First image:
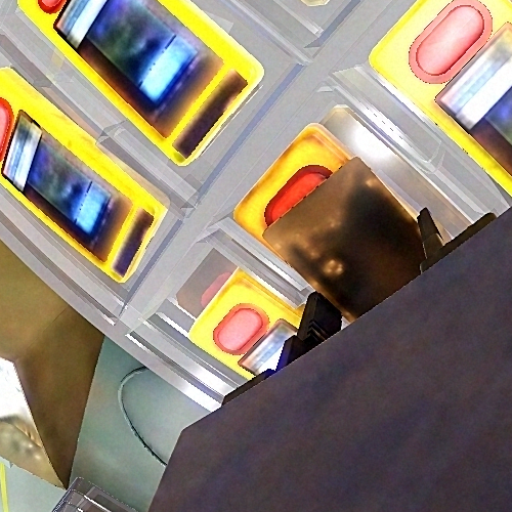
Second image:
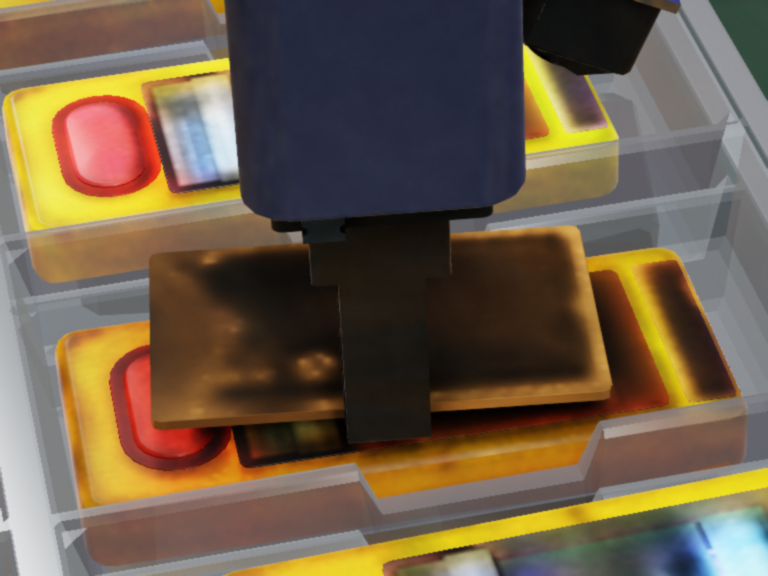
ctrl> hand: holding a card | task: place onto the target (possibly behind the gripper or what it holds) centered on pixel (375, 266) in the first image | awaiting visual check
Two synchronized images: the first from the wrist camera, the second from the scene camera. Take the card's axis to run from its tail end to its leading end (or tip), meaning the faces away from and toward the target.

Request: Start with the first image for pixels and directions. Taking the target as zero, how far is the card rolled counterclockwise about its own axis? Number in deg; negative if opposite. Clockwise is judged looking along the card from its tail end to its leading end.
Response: -7

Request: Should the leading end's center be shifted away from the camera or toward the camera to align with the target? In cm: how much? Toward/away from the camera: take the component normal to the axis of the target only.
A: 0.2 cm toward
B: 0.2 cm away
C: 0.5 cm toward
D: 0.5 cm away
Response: D

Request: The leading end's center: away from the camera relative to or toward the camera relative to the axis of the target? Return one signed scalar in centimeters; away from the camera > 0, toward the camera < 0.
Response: -0.5

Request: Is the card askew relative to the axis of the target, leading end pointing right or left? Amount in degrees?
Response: left, 1°
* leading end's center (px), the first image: [375, 267]
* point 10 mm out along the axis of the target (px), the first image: [375, 277]
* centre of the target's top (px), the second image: [394, 370]
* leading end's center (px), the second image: [373, 328]
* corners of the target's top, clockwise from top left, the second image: [52, 328], [675, 240], [754, 413], [82, 514]
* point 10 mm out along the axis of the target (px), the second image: [392, 329]
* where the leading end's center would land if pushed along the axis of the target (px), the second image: [375, 362]
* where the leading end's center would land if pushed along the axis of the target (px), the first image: [375, 257]

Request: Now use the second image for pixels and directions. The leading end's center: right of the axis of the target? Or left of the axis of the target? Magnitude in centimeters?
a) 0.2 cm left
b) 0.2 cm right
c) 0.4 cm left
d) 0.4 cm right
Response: c

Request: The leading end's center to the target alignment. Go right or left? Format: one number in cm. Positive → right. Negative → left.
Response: 0.4
